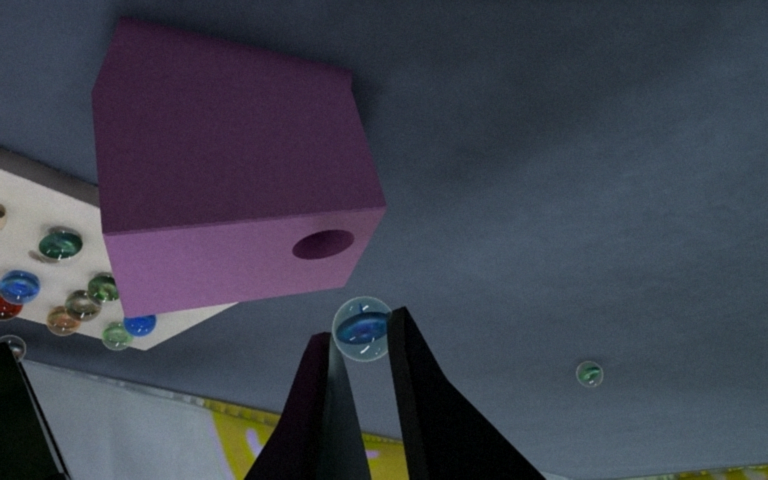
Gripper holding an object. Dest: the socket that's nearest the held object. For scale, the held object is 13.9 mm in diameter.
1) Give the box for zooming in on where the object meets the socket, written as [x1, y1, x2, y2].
[260, 190, 480, 410]
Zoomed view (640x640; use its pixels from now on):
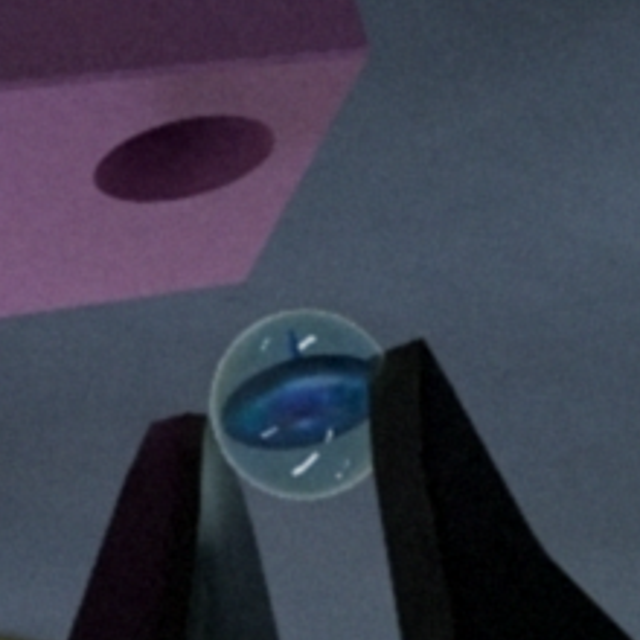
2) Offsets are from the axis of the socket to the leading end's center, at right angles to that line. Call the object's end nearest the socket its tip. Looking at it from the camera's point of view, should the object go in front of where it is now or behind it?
front
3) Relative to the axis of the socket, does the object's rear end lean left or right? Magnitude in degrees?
left, 1°
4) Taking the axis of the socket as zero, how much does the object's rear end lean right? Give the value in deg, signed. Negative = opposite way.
-1
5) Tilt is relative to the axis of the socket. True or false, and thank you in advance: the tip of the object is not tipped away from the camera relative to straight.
False
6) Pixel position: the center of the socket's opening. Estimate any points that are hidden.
(185, 160)
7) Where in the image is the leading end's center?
(285, 328)
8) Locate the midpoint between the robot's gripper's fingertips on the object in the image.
(344, 510)
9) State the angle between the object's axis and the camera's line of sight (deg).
56°
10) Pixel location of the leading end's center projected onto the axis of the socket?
(227, 330)
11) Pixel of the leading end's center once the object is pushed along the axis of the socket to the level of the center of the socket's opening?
(241, 162)
